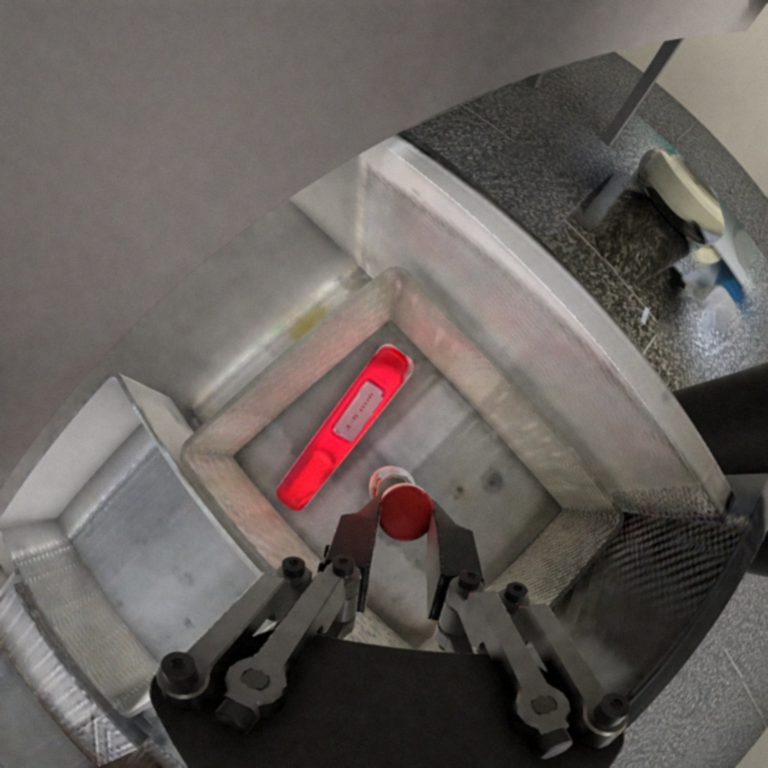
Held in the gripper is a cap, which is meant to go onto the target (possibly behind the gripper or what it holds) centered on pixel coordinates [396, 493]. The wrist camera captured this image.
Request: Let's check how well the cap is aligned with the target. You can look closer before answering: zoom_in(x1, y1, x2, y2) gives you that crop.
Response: zoom_in(360, 450, 470, 560)
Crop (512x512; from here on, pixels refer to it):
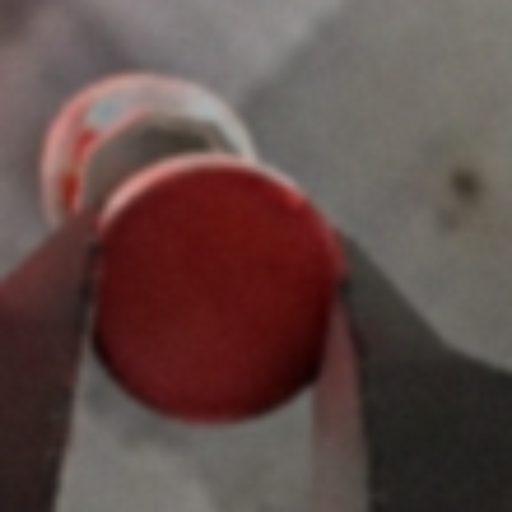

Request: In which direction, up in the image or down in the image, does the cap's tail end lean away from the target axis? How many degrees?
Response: Down, 3°

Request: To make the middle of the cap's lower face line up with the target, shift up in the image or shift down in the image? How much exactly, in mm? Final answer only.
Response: Up, 6.1 mm

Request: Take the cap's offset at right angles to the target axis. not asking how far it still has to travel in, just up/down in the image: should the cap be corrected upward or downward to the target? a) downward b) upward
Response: b

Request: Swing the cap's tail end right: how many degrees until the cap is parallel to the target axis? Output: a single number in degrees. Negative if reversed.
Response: 2

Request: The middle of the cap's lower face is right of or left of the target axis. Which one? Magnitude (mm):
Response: Right, 3.1 mm

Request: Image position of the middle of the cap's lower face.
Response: [207, 275]

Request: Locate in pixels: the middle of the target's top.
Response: [167, 202]

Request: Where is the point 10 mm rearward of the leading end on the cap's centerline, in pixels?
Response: [214, 295]

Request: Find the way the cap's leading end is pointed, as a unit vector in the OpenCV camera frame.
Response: [-0.01, 0.15, 0.99]

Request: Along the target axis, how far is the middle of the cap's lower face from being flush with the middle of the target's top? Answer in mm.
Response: Unclear when looking along the axis: about 1 to 19 mm. A look from the side would help.

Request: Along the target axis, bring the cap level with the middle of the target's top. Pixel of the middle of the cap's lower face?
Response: [199, 264]

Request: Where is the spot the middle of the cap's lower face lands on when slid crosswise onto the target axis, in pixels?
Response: [174, 210]
